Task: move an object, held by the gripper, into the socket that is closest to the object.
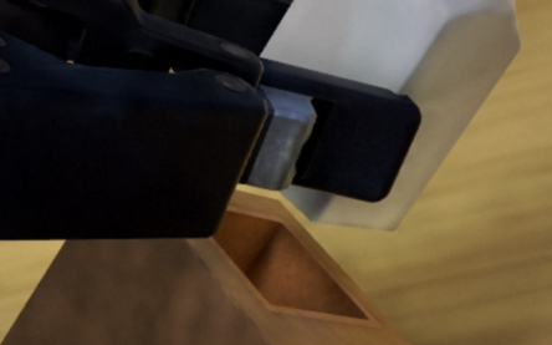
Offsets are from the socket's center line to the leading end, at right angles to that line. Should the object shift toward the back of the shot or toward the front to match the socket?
Toward the front
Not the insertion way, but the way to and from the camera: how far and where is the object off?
7 mm too far from the camera
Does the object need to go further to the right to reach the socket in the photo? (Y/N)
Y
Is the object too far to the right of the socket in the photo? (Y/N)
N
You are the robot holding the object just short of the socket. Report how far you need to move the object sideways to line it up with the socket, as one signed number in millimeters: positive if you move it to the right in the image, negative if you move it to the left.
+5 mm
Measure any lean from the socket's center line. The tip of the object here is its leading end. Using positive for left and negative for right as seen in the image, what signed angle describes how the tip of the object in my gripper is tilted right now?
-2°
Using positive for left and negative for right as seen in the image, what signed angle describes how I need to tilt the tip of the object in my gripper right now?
2°
